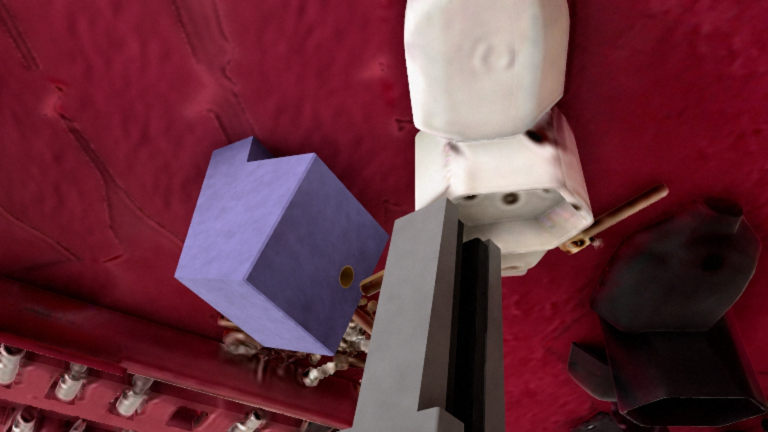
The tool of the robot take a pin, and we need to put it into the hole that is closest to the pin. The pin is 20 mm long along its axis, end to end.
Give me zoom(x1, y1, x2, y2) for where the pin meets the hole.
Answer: zoom(300, 240, 400, 340)
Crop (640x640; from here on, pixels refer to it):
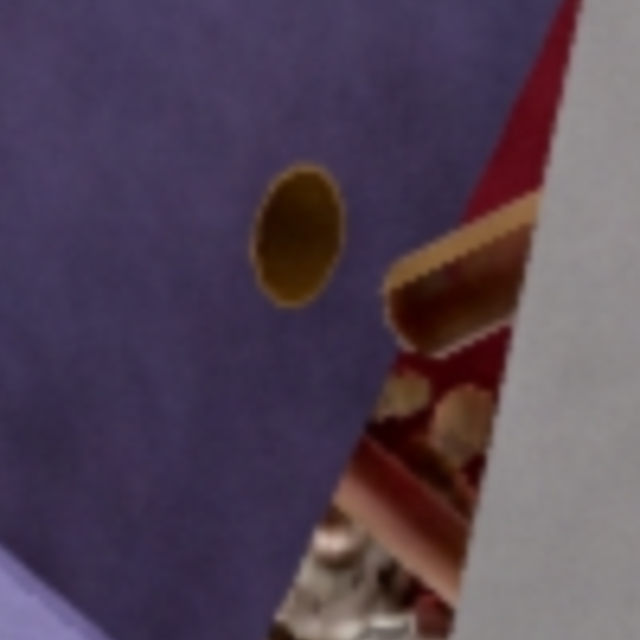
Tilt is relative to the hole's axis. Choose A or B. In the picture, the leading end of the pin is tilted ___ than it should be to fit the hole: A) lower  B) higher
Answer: A
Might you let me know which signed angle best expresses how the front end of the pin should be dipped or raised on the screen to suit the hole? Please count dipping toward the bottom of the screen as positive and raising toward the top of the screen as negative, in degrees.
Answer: -25°
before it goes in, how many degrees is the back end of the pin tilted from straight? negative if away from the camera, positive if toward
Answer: -13°
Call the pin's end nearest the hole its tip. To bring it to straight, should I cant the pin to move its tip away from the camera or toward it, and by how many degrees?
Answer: Tip away from the camera, 13°
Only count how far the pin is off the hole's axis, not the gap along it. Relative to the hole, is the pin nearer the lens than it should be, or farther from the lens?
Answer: Nearer
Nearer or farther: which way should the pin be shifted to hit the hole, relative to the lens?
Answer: Farther
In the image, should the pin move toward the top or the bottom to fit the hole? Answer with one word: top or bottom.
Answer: top
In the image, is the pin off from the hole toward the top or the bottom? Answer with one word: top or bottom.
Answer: bottom
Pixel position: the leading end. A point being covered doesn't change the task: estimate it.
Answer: (399, 318)
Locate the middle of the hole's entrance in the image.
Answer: (299, 235)
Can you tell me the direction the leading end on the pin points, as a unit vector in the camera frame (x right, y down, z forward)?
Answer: [-0.82, 0.42, 0.38]
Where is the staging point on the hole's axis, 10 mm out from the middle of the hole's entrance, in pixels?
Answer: (509, 242)
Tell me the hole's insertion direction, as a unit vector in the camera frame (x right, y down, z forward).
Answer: [-0.75, 0.04, 0.65]
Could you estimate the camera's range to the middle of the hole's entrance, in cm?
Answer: 15.4 cm
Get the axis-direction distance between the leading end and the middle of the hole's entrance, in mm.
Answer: 6.9 mm
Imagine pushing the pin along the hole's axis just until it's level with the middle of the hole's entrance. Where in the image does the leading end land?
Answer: (255, 311)
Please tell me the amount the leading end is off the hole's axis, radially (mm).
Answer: 3.4 mm
